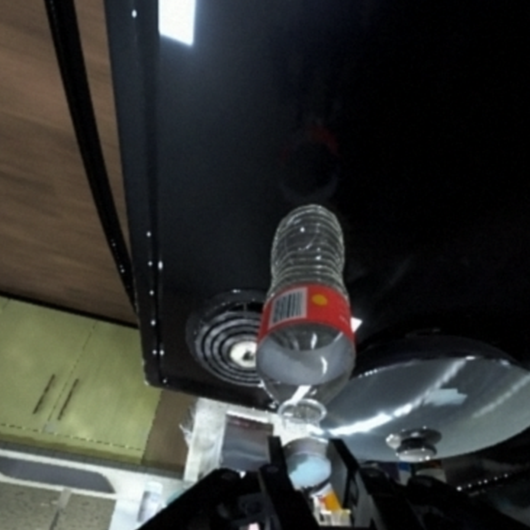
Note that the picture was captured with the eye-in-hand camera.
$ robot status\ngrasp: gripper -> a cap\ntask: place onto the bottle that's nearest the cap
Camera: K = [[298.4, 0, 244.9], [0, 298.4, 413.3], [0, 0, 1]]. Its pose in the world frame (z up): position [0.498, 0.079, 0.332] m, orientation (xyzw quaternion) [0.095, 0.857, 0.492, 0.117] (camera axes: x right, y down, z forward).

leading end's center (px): (303, 455)
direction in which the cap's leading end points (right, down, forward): [0.02, -0.63, 0.78]
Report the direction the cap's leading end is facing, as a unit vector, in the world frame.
[0.18, 0.33, -0.93]
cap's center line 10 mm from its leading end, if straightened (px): (303, 473)
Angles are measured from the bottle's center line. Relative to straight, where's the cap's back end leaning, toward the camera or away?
It's leaning toward the camera.
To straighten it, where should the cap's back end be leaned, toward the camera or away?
It should be leaned away from the camera.
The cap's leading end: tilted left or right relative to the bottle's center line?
left
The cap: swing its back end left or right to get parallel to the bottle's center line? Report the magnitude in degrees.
8° left
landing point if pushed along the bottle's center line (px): (303, 425)
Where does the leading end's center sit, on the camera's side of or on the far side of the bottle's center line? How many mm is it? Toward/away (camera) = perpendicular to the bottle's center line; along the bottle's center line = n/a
2 mm to the camera's side
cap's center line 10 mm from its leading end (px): (305, 469)
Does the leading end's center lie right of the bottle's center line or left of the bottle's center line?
right
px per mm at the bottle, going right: 1.7
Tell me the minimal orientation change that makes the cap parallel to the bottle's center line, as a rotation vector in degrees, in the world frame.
[-20, 11, 0]
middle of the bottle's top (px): (300, 427)
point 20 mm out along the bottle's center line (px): (300, 459)
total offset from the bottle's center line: 3 mm
